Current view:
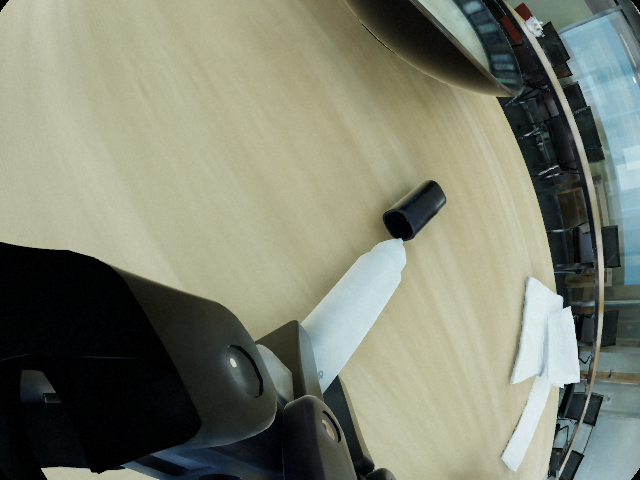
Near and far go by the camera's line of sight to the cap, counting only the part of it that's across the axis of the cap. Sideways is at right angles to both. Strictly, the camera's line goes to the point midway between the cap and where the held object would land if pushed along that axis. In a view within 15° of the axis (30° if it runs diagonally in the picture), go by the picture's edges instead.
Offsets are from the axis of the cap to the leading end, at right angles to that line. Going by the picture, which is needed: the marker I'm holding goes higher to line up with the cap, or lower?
higher
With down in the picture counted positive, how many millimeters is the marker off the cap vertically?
5.8 mm
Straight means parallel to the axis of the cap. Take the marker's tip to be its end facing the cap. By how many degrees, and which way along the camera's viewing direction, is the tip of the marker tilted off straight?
14° away from the camera
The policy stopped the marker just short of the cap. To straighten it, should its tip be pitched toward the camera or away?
Its tip should be pitched toward the camera.
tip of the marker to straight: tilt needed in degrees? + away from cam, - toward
-14°
